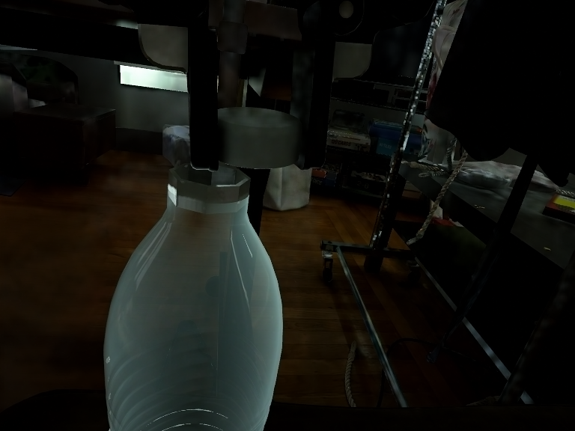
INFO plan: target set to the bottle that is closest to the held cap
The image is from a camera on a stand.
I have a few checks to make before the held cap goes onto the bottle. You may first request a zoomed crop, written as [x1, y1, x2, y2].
[130, 0, 400, 270]
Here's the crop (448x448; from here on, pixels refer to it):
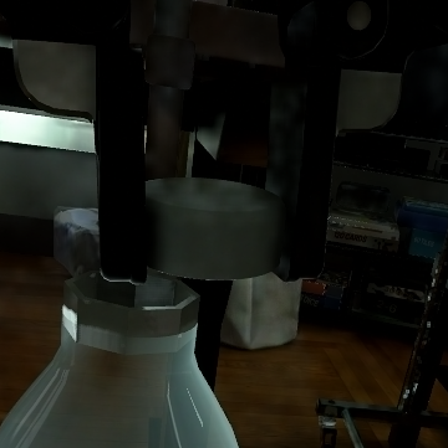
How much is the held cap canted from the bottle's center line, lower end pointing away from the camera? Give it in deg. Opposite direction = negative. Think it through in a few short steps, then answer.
Lower end at (205, 253)
10 mm back along its center line: (209, 203)
If it were straight, that would be at (211, 202)
The difference has a component of 0.8 px toward the camera
At about 0.87 px/mm, that's 0.8 / 0.87 = 0.9 mm
Its top leans asin(0.9 / 10) = 5° that way, so its lower end points away from the camera
Answer: 5
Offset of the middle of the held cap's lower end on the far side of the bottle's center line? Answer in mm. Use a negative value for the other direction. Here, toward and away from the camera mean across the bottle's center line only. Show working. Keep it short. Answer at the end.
Lower end at (205, 253), bottle at (133, 288)
Gap along the axis ≈ 6.1 mm
Pushed straight on, it lands at (202, 283)
Its miss has a component of 11.9 px away from the camera
Scale that way ≈ 1.48 px/mm
Offset = 11.9 / 1.48 = 8.0 mm
Answer: 8.0
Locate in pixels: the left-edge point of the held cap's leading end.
(129, 248)
